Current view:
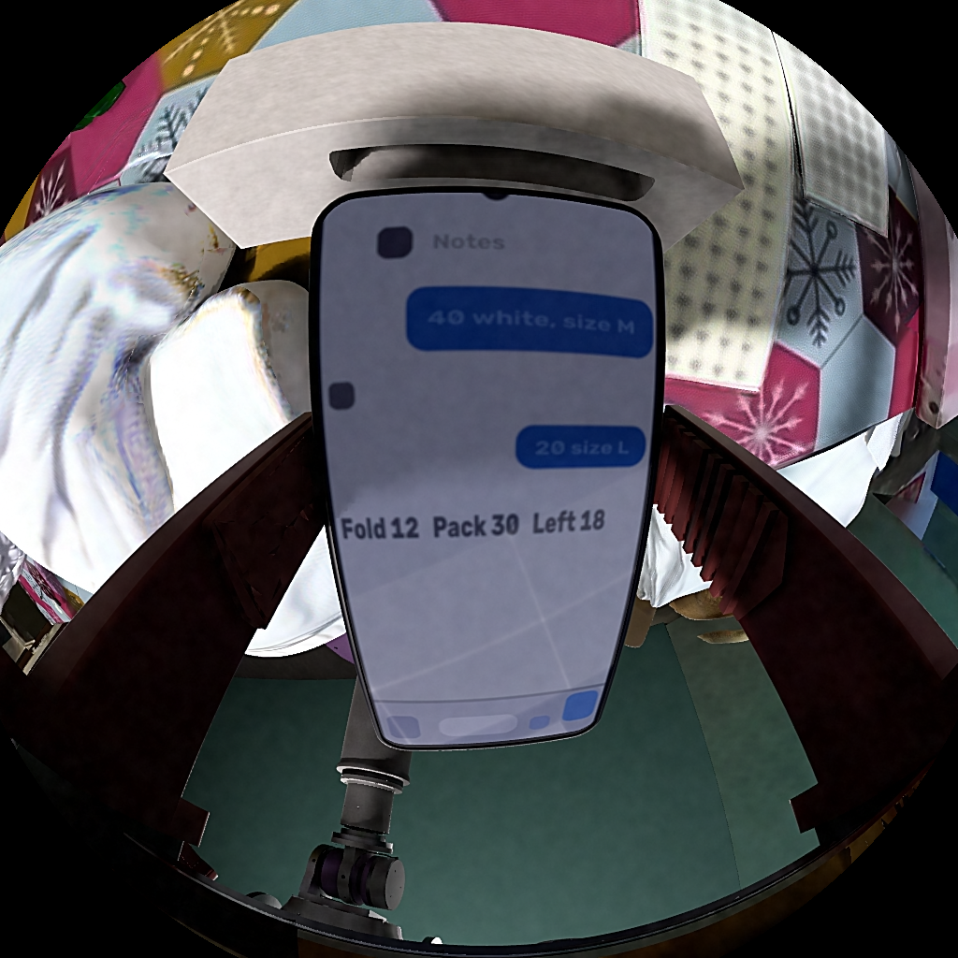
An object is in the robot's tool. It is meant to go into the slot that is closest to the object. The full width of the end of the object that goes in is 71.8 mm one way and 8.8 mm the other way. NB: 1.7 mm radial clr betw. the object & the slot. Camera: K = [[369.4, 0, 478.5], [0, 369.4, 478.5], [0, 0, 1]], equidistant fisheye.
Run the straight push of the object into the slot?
Not yet. Tilt the object's back end 11° nearer to the camera, pivoting on its leading end. Move the object 4.9 mm further from the camera. Then push it straight in.
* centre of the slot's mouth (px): (497, 164)
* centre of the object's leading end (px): (494, 191)
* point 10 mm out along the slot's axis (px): (497, 194)
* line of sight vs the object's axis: 62°
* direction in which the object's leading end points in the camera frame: [0.00, -0.96, -0.28]
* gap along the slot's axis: 13.2 mm
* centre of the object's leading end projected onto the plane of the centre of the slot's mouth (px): (494, 150)
